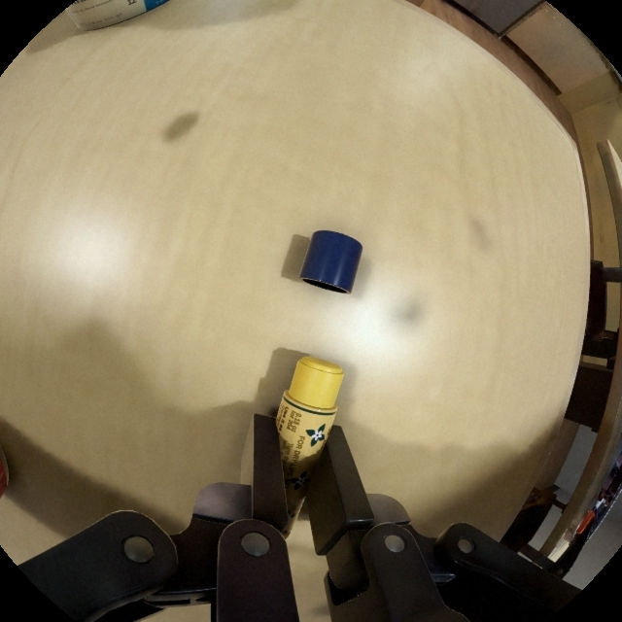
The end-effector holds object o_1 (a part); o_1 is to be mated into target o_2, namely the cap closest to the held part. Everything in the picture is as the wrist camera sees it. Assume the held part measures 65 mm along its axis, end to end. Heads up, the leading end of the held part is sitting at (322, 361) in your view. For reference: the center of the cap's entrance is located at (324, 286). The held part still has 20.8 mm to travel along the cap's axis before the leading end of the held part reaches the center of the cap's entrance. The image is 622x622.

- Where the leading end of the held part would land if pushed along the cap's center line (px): (343, 290)

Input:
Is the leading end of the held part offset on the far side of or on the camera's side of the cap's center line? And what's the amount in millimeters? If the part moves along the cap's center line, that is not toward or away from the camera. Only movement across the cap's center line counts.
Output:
Hard to tell from this view: probably between 6.0 mm to the camera's side and 4.0 mm to the far side. I'd look again from closer, or from another side.
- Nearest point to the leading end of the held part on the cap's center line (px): (304, 355)
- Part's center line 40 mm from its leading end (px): (285, 478)
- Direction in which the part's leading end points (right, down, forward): [0.28, -0.96, 0.03]

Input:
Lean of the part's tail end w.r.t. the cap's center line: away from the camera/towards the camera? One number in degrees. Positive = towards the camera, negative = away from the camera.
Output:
1

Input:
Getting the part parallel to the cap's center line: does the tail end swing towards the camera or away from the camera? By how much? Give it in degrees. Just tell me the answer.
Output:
Away, 1°

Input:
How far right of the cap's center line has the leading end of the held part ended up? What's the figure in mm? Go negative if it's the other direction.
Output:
5.5
